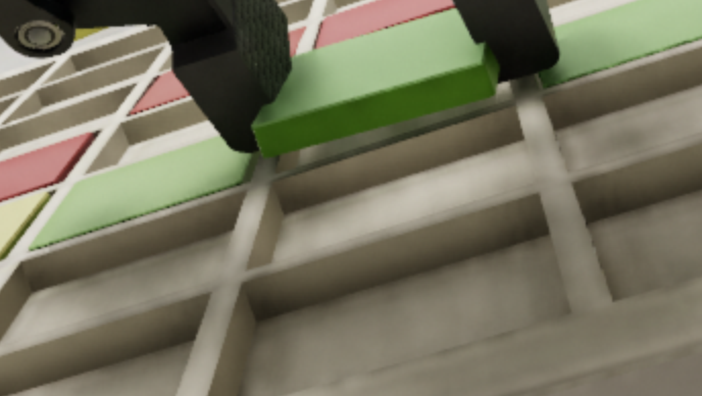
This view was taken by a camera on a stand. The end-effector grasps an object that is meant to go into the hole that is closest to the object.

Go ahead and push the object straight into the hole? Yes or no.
No. Tilt the object's upper end 3° farther from the camera, pivoting on its bottom. Roll it 7° counterclockwise, as seen from its upper end. Move the object 0.003 m farther from the camera. Then guide it straight in.
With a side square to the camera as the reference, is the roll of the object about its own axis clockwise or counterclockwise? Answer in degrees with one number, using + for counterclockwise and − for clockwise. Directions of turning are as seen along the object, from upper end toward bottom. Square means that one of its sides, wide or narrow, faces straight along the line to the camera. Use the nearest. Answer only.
-12
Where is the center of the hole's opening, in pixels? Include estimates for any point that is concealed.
(393, 106)
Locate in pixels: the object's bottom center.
(388, 89)
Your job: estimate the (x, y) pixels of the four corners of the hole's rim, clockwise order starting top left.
(292, 112), (500, 44), (514, 98), (272, 175)
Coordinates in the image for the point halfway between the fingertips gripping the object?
(378, 35)
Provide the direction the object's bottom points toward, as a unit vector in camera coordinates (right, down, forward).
[0.35, 0.93, 0.07]
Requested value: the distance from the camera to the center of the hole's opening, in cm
17.9 cm
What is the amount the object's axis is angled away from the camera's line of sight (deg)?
75°
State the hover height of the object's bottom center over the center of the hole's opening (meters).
0.003 m
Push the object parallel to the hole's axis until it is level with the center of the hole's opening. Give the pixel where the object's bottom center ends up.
(397, 111)
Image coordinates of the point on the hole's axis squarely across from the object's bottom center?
(385, 84)
